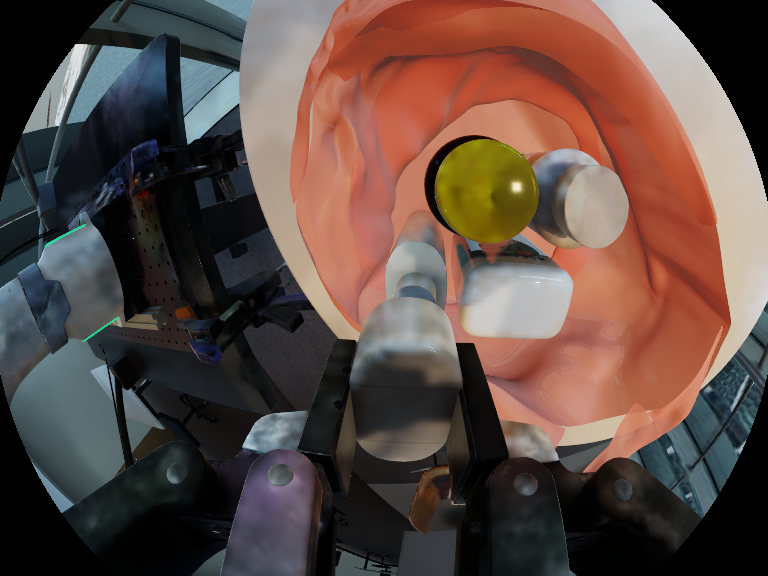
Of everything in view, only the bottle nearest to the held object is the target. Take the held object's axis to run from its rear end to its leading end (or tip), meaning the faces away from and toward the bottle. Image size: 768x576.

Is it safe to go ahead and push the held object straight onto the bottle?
Not yet. Tilt the held object's rear end 5° left, pivoting on its leading end. Then slide it straight on.
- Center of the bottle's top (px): (413,305)
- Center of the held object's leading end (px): (404,365)
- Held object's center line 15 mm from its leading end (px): (404,401)
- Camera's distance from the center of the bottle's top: 11.0 cm
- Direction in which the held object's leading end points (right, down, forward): [0.07, -0.40, 0.91]
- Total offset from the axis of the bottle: 1.7 mm
